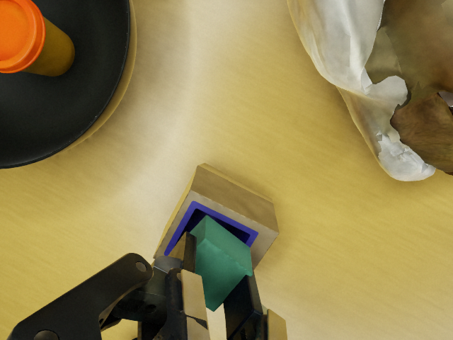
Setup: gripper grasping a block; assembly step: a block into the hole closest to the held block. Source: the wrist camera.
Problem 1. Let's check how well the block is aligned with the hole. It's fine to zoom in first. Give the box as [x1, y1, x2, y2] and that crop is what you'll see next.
[130, 170, 280, 320]
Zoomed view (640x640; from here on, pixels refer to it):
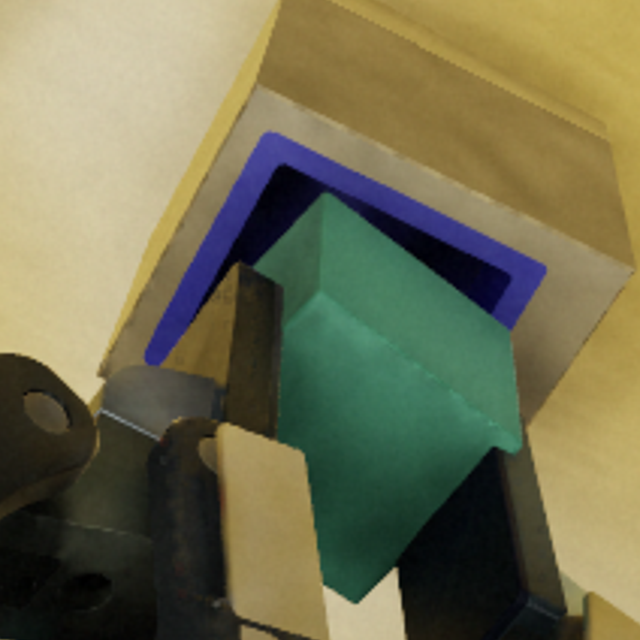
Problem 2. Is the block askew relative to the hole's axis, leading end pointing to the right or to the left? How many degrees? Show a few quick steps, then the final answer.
Leading end at [344, 339]
20 mm back along its center line: [345, 429]
If it were straight, that would be at [332, 429]
The difference has a component of 12.3 px to the right
At about 7.85 px/mm, that's 12.3 / 7.85 = 1.6 mm
Its tail end leans asin(1.6 / 20) = 5° that way, so its leading end points to the left
Answer: 5° left
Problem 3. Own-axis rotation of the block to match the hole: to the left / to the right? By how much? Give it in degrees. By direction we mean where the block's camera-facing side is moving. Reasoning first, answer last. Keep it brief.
Across its leading end, its midline runs from [246, 268] to [437, 407]
Matched to the hole, that would run from [229, 290] to [455, 386]
So it's rolled about 14° to the right
Answer: 14° left
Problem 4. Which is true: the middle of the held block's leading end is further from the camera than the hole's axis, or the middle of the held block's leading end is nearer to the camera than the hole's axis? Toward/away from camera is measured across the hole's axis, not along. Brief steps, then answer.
Leading end at [344, 339], hole at [343, 317]
Gap along the axis ≈ 3.0 mm
Pushed straight in, it lands at [346, 327]
Its miss has a component of 9.8 px further from the camera
Scale that way ≈ 6.0 px/mm
Offset = 9.8 / 6.0 = 1.6 mm
Answer: Further
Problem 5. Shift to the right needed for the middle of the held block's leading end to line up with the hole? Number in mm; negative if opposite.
-0.6
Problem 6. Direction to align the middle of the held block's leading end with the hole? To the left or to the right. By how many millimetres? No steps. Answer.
0.6 mm left
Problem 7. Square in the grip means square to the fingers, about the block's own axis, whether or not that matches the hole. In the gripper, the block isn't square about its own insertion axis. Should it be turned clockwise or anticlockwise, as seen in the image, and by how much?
anticlockwise, 8°
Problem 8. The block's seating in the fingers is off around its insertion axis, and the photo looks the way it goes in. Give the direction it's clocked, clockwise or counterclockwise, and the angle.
clockwise, 8°
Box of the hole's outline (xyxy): [170, 161, 520, 460]
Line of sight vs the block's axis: 34°
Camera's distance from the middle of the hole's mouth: 21.1 cm
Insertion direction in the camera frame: [0.03, -0.36, 0.93]
